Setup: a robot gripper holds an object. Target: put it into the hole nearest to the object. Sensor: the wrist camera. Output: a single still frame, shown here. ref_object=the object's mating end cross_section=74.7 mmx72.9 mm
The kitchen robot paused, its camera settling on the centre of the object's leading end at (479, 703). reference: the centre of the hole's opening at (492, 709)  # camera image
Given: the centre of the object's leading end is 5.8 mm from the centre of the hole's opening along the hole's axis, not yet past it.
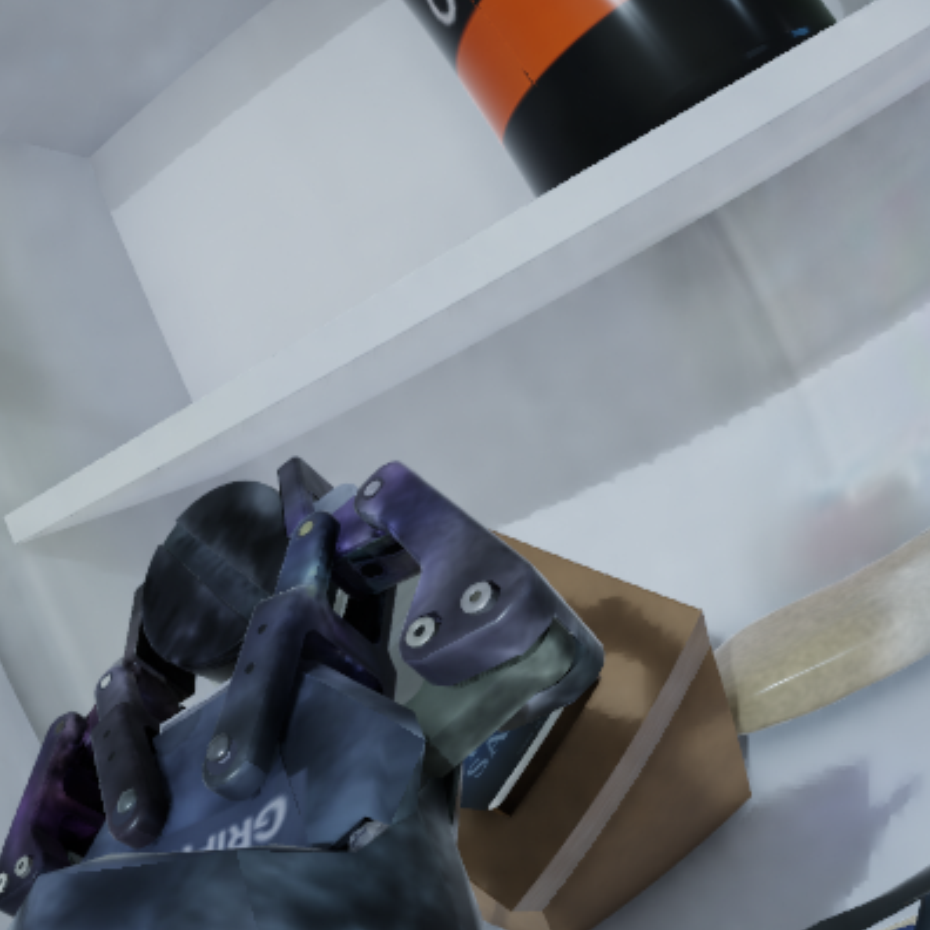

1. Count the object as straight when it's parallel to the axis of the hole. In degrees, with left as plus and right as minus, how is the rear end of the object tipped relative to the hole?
+3.4°
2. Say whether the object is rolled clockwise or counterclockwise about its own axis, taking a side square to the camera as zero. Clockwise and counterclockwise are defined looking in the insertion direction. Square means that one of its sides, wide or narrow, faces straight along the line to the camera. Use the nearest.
Clockwise
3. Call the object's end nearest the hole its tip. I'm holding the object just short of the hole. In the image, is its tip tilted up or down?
Up
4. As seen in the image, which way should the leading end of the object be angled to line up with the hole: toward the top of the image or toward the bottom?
bottom
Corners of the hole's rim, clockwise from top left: (475, 610), (605, 673), (507, 820), (388, 736)
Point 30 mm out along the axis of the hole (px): (467, 690)
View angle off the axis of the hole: 26.1°
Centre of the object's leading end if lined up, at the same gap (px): (487, 706)
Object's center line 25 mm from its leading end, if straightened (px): (458, 687)
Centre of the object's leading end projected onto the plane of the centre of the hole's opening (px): (484, 707)
